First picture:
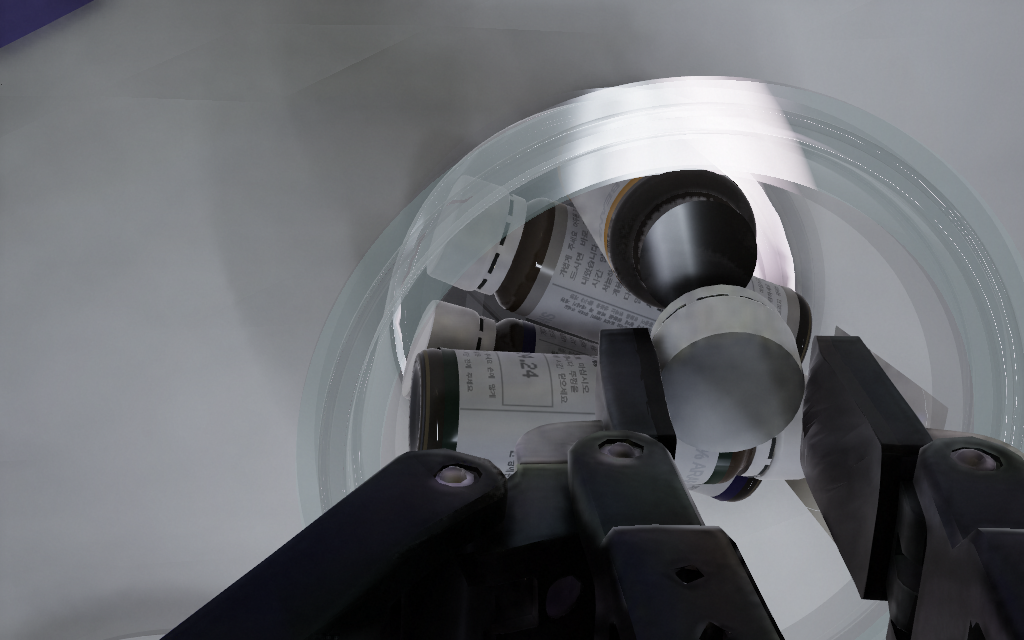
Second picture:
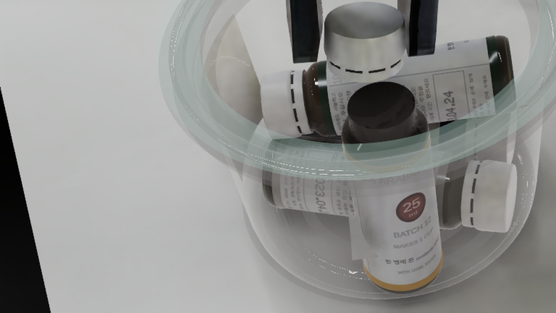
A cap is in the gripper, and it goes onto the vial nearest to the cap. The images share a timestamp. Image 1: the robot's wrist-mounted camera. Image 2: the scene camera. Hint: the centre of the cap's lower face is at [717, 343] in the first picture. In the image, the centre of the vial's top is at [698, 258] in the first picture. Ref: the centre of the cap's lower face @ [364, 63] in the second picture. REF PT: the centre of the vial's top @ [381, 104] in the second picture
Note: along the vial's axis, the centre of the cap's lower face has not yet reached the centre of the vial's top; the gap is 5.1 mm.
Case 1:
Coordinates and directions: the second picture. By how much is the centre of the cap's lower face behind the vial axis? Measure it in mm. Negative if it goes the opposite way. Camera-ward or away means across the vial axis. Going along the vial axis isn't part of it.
11.8
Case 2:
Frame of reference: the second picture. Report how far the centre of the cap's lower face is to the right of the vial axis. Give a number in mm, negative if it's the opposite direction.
-2.6
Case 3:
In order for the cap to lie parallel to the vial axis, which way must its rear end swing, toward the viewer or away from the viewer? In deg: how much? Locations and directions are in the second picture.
Toward, 11°
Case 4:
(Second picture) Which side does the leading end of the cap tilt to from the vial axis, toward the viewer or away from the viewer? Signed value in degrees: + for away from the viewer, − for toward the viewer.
-11
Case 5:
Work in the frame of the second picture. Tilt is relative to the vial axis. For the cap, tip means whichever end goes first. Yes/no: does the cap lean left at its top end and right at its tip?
no
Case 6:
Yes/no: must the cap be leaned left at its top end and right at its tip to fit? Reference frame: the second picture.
yes
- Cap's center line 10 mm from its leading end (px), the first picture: [726, 380]
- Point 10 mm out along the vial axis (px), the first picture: [716, 279]
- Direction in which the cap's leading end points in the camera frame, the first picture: [0.02, -0.52, 0.85]
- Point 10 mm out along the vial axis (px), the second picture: [377, 77]
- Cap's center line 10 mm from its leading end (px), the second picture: [364, 30]
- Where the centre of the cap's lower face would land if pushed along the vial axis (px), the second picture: [367, 77]
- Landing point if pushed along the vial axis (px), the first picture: [708, 331]
